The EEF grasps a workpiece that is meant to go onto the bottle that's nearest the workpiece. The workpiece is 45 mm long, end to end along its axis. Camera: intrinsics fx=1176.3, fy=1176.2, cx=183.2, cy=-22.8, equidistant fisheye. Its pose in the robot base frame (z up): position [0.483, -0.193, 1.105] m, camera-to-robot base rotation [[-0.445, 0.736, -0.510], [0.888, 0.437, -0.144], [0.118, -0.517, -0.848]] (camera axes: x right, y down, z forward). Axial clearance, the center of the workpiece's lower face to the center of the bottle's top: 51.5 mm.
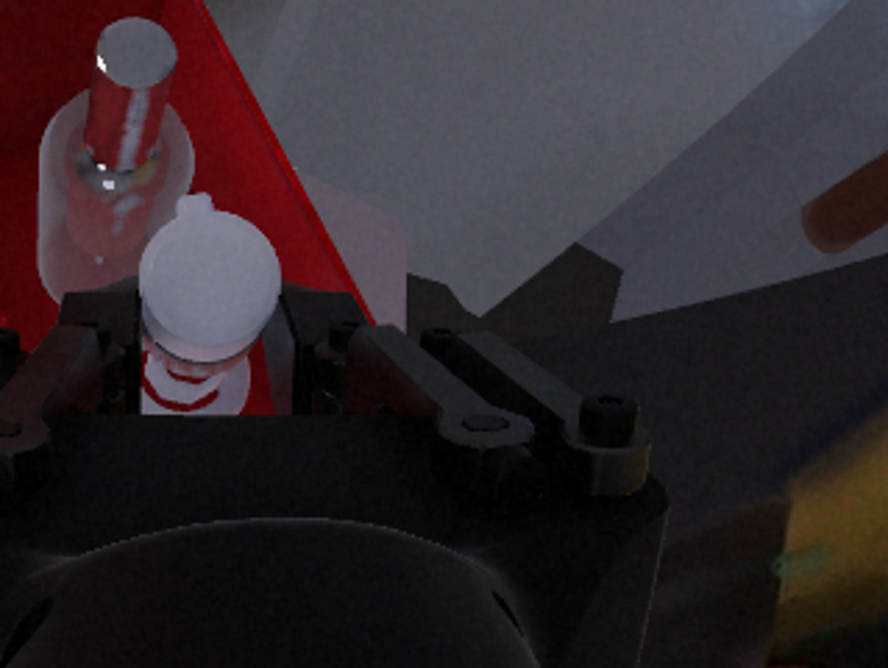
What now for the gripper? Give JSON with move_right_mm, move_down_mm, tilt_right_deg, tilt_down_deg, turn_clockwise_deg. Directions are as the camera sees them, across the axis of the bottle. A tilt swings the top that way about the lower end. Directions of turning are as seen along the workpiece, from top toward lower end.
{"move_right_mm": 5.1, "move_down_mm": -4.9, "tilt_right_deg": 5, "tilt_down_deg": -6, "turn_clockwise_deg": 0}
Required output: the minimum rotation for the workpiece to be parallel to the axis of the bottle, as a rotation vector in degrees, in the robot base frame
[-2, -8, 0]
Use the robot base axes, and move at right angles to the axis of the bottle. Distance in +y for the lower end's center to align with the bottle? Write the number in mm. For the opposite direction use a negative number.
2
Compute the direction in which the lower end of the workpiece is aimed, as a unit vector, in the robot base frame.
[-0.13, 0.03, -0.99]
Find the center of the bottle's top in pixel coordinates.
(191, 351)
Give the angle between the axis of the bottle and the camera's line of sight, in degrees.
15 deg
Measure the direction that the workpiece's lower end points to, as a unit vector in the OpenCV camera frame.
[-0.03, 0.43, 0.90]
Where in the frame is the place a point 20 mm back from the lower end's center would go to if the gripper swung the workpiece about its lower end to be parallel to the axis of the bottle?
(212, 290)
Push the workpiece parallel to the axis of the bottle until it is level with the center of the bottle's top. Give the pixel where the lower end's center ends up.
(171, 370)
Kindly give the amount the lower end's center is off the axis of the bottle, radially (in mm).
7 mm
